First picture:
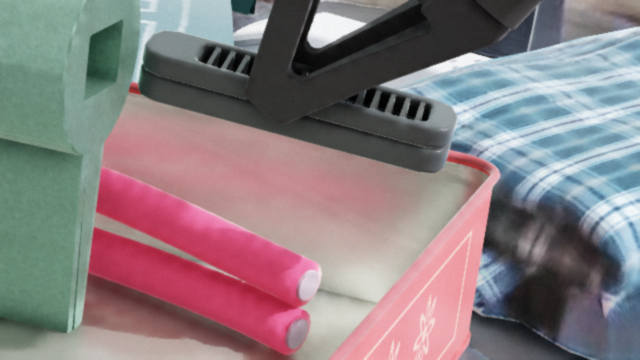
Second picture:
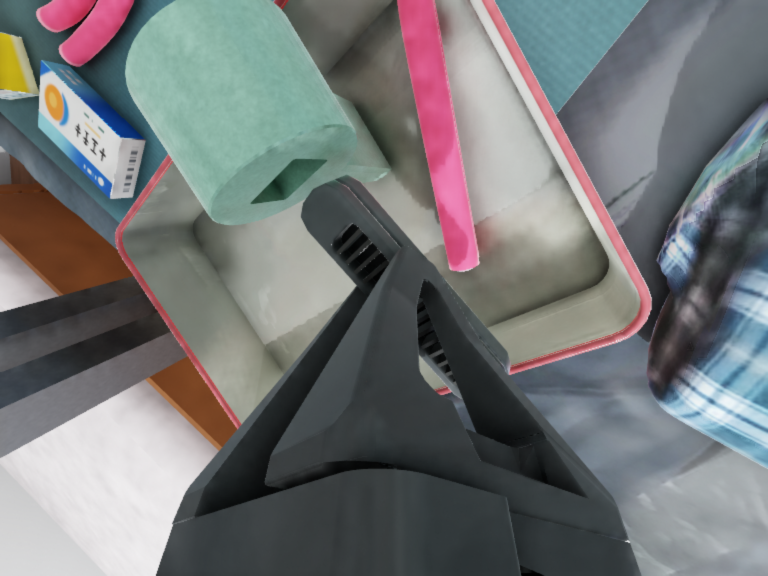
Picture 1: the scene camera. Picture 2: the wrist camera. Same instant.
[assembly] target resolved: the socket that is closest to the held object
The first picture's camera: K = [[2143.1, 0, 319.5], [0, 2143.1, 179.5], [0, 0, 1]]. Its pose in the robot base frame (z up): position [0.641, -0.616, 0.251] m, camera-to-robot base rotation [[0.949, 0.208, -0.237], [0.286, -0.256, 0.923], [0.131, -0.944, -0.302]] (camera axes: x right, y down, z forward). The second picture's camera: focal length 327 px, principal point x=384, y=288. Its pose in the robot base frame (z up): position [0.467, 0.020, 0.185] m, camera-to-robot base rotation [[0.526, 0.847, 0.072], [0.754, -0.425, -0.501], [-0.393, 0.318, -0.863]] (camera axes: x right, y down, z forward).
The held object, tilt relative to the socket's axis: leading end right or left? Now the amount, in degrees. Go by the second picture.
10 deg left
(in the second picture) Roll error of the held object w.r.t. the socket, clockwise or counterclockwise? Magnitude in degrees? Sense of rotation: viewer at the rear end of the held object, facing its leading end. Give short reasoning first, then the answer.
Across its leading end, its midline runs from x=310, y=203 to x=330, y=176
Matched to the socket, that would run from x=308, y=204 to x=332, y=175
So it's rolled about 8° counterclockwise
Answer: 8 deg counterclockwise
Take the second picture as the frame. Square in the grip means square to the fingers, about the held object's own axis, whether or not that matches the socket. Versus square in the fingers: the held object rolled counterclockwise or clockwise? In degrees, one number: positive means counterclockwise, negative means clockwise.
4
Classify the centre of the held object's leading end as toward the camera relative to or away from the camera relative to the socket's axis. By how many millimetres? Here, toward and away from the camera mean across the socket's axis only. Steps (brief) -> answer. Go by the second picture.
The second picture: leading end at x=319, y=190, socket at x=289, y=181
The first picture: leading end at x=144, y=60, socket at x=103, y=59
Let g be the gap along the axis, d the offset away from the second picture's camera, and s the offset to the right in the second picture
s ≈ 7.3 mm
In the second picture it looks 7.3 mm out along the axis: 0.95 g + 0.33 d - 0.01 s = 7.3
In the first picture it looks -2.3 mm across the axis (down is positive): 0.96 d + 0.28 s = -2.3
Solving: g = 9.3 mm, d = -4.5 mm
Answer: 4.5 mm toward
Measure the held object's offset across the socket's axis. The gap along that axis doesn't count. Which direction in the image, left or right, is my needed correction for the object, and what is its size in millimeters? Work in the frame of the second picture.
Left, 7.3 mm
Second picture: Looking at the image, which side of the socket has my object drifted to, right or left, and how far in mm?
Right, 7.3 mm
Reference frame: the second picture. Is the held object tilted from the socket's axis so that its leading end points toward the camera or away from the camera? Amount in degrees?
0 deg
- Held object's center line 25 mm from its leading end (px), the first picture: x=225, y=81
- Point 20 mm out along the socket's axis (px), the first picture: x=167, y=72
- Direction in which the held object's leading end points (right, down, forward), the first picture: [-0.96, -0.26, 0.08]
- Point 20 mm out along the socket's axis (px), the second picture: x=319, y=230
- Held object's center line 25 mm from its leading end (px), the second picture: x=368, y=245
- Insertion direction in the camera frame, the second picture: [-0.53, -0.85, -0.07]
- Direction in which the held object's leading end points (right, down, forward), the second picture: [-0.66, -0.75, -0.09]
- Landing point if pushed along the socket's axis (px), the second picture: x=305, y=166
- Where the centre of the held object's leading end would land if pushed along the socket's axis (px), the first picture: x=114, y=53
